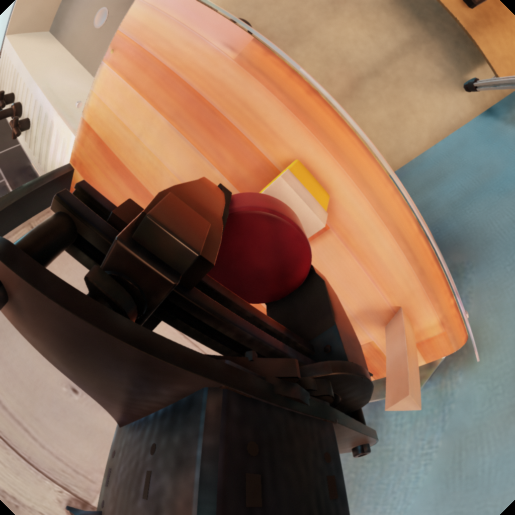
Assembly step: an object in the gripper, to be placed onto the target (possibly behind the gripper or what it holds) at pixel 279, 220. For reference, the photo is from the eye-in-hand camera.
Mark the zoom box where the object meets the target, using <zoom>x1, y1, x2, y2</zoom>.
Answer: <zoom>140, 120, 360, 340</zoom>
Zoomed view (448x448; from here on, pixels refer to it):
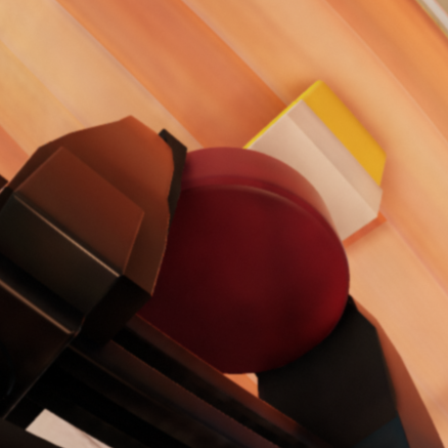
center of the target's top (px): (284, 204)
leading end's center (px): (227, 244)
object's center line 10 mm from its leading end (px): (223, 274)
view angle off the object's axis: 32 degrees
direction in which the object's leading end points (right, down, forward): [0.05, -0.58, 0.81]
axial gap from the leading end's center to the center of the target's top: 19.0 mm
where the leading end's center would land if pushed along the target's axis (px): (257, 203)

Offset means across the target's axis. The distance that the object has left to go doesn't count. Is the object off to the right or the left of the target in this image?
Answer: The left

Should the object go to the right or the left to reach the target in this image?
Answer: The right

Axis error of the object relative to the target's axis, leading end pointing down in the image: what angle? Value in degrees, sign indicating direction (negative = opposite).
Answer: -1

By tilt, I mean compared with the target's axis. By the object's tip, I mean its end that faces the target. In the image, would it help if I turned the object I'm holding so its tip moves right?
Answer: Yes

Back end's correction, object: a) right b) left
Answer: b
